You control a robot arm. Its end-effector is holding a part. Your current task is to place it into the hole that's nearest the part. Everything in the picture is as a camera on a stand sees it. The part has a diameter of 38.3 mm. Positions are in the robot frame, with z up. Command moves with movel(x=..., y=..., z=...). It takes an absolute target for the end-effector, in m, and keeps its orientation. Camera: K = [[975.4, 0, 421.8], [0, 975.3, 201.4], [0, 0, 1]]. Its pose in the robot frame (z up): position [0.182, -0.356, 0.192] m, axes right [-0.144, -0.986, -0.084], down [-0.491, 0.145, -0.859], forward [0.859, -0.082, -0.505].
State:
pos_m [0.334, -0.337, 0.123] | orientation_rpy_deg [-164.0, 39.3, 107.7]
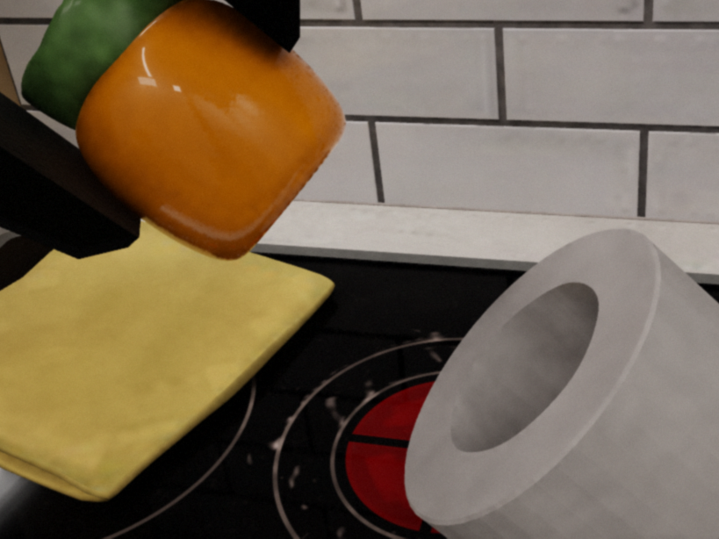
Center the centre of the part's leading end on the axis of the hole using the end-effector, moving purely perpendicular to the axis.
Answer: movel(x=0.344, y=-0.338, z=0.121)
